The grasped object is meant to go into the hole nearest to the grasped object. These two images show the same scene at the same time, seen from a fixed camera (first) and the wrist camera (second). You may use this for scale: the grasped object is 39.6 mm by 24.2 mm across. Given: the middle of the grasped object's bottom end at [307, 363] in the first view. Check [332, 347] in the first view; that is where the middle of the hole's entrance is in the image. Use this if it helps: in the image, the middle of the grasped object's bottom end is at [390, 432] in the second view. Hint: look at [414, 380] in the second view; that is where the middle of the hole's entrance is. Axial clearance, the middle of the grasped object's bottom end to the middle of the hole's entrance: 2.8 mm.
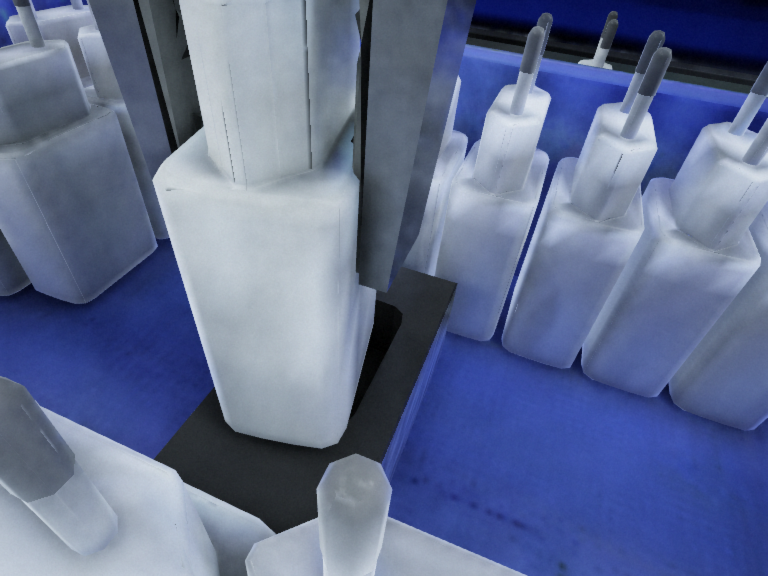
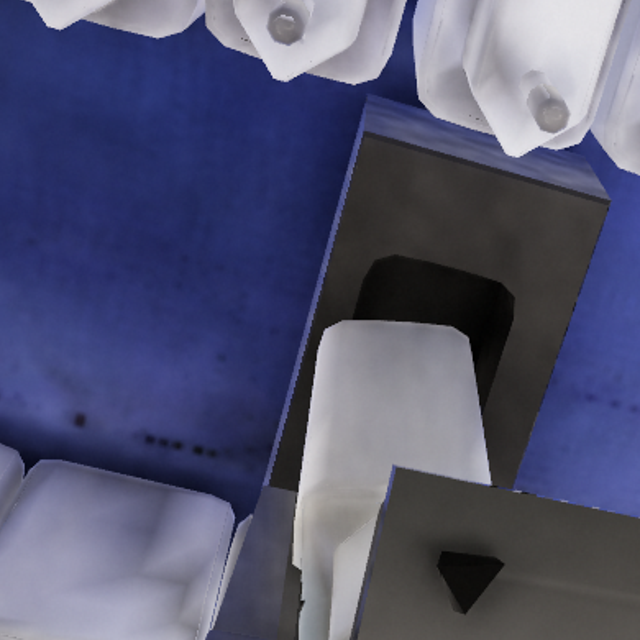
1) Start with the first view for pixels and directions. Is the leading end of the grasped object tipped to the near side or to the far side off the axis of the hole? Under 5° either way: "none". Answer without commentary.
none
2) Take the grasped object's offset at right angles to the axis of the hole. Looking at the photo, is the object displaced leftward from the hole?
Yes
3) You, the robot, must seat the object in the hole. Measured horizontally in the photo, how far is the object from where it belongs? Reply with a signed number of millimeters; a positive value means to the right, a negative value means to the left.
-5.7 mm
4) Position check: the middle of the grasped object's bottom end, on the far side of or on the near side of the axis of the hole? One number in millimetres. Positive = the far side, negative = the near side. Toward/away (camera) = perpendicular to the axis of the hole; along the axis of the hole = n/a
-6.8
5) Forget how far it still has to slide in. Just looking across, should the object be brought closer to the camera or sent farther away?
farther away
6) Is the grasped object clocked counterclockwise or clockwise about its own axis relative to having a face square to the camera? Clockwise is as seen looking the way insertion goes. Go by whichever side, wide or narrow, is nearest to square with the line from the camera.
clockwise
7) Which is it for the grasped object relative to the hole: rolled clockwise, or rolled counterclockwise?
counterclockwise
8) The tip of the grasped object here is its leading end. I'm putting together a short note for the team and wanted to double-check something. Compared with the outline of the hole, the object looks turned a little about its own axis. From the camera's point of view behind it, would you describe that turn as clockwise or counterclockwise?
Counterclockwise
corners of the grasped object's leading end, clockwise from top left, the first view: [284, 294], [377, 310], [339, 456], [217, 432]
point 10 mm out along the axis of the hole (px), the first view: [332, 317]
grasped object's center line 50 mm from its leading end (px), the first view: [294, 153]
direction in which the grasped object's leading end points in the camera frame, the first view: [-0.07, 0.73, 0.68]
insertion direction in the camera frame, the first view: [-0.07, 0.75, 0.66]
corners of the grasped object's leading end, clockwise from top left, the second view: [319, 314], [474, 323], [455, 540], [310, 534]
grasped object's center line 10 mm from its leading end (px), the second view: [390, 461]
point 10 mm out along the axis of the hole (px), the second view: [415, 405]
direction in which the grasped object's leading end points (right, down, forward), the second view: [-0.09, -0.38, 0.92]
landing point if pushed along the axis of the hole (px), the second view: [390, 424]
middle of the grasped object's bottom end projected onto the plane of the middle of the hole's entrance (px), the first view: [308, 371]
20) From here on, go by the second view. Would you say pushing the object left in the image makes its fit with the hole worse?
Yes
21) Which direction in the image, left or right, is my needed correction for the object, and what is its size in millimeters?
Right, 4.1 mm
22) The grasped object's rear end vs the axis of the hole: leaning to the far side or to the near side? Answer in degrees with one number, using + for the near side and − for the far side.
-1.1
